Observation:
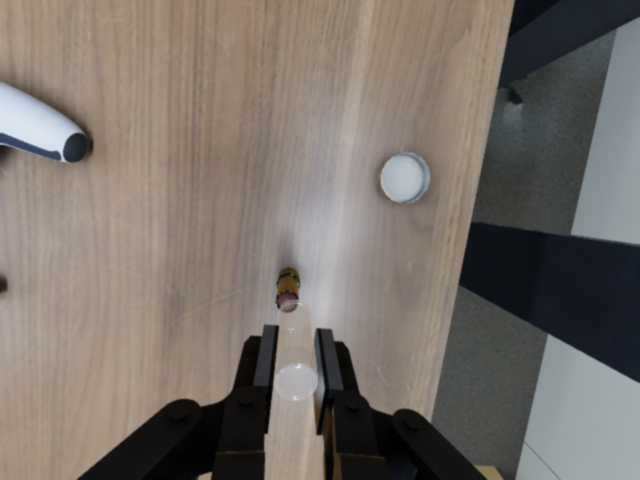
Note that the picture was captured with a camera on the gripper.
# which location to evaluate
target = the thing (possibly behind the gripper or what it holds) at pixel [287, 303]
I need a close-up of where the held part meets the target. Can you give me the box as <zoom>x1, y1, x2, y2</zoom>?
<zoom>250, 260, 350, 360</zoom>
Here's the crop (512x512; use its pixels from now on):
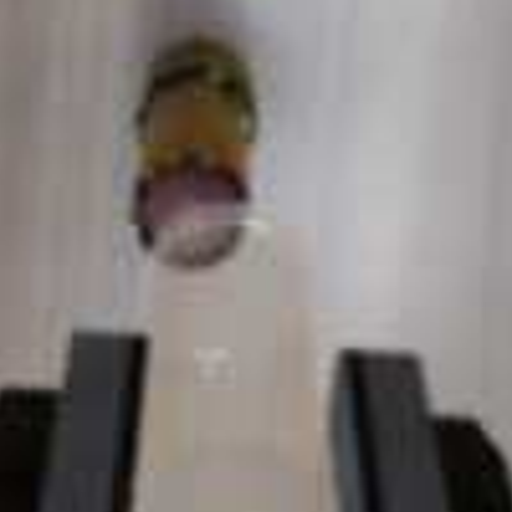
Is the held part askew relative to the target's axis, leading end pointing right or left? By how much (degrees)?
Left, 1°
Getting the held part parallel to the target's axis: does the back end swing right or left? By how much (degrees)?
Left, 1°
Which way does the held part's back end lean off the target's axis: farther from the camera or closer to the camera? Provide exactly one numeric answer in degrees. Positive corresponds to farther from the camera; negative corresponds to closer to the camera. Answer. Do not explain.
8
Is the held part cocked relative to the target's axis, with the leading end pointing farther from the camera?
No
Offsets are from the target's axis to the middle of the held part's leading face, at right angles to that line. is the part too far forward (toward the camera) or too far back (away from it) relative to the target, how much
too far forward, 2.9 mm
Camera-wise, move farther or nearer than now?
Farther
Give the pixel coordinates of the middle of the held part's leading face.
(227, 281)
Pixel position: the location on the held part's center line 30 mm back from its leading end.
(231, 451)
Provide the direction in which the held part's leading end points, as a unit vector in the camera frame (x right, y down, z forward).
[-0.09, -0.28, 0.96]
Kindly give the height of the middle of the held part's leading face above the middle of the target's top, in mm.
26.8 mm
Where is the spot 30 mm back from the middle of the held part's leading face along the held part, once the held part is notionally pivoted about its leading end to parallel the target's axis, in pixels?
(227, 408)
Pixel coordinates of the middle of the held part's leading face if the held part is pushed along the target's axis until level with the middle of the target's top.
(226, 199)
